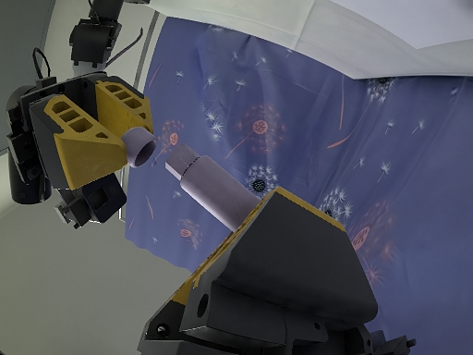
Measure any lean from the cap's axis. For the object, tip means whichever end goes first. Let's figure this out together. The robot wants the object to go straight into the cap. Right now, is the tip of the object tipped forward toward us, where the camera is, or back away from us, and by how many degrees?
Back away from us, 5 degrees.

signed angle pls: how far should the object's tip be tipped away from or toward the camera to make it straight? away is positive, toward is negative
-5°

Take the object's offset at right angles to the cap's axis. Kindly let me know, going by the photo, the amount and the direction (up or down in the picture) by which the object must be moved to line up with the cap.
Down, 9.3 mm

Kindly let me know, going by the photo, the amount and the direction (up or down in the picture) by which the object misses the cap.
Up, 9.3 mm

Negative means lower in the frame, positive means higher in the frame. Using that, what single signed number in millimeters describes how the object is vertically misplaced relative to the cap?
+9.3 mm

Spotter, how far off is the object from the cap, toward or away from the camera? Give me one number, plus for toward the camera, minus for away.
+2.8 mm

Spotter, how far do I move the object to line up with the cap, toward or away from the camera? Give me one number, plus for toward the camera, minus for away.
-2.8 mm

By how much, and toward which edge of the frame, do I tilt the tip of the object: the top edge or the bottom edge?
4° toward the bottom edge
